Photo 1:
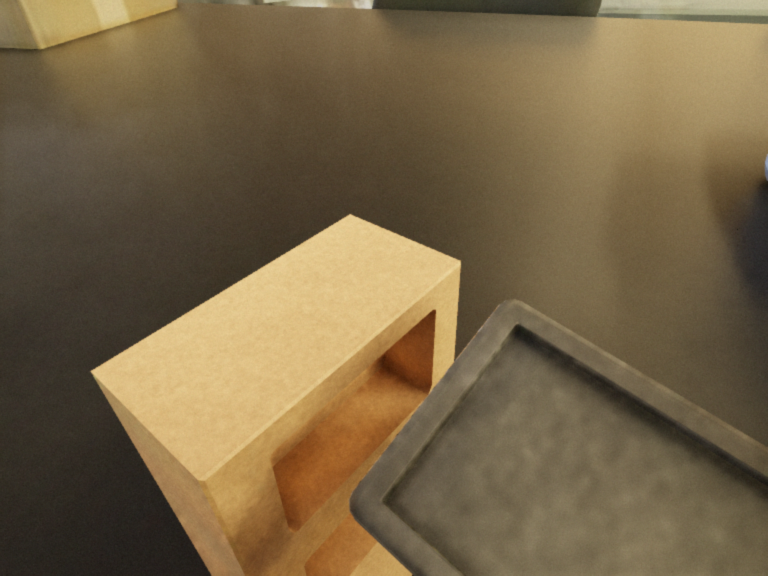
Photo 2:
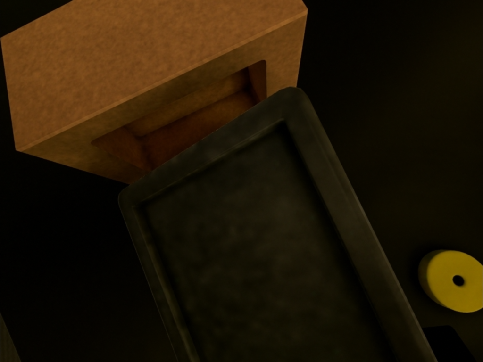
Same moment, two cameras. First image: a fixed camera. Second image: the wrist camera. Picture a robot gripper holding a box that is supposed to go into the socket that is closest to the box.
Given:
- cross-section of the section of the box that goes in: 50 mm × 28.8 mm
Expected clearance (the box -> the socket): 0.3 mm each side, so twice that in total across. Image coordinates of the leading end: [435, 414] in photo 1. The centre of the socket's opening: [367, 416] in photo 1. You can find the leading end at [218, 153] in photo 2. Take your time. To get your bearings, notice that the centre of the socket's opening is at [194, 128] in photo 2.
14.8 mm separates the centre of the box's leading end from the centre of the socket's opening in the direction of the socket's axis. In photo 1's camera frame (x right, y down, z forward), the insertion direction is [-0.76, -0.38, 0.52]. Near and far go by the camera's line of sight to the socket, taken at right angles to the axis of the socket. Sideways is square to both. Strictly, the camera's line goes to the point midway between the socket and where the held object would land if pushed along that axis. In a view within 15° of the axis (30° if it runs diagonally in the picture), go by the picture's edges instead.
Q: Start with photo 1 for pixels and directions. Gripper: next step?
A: Swing the box's rear end 4° up in the image and 6° towards the camera, pivoting on its leading end. Turn it 20° clockwise, as seen from its rear end. Move the box 0.82 cm down in the image and 0.46 cm away from the camera. Then slide it straight in.
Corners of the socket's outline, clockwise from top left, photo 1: [266, 457], [435, 307], [432, 390], [291, 536]
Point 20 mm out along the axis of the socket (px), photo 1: [441, 467]
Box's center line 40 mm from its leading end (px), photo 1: [627, 557]
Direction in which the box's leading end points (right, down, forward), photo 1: [-0.75, -0.49, 0.44]
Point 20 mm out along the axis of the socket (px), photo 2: [216, 184]
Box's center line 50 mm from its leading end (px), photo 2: [298, 346]
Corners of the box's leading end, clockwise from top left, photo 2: [111, 194], [293, 77], [313, 117], [185, 186]
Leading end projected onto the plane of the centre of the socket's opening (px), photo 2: [199, 107]
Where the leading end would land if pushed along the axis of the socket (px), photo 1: [379, 379]
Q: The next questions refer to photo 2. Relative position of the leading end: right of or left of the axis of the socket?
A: Right
